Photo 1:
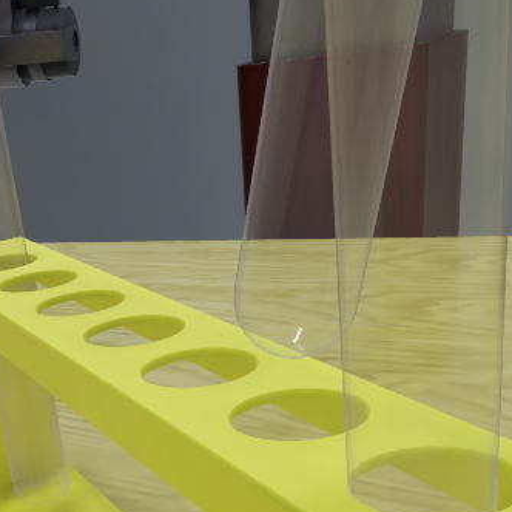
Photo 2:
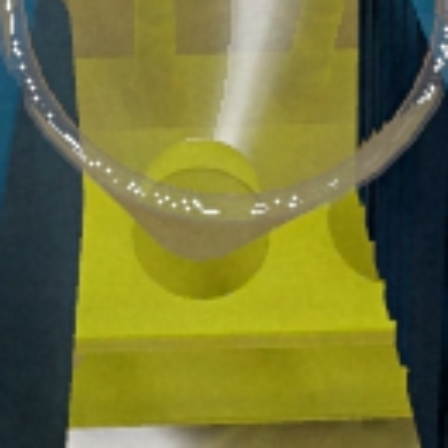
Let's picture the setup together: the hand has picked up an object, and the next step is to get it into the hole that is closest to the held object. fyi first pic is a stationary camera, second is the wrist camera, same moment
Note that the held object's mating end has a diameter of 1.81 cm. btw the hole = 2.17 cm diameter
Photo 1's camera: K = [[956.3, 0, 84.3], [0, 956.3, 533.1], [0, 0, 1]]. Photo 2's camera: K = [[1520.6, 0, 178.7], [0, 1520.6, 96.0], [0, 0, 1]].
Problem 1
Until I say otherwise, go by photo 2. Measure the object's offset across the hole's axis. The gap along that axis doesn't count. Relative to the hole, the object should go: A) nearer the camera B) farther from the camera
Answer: A
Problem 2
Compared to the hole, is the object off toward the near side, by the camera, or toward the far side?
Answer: Toward the far side, 2.2 mm.
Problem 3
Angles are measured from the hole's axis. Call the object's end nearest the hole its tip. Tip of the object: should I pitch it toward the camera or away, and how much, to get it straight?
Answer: Toward, 14°
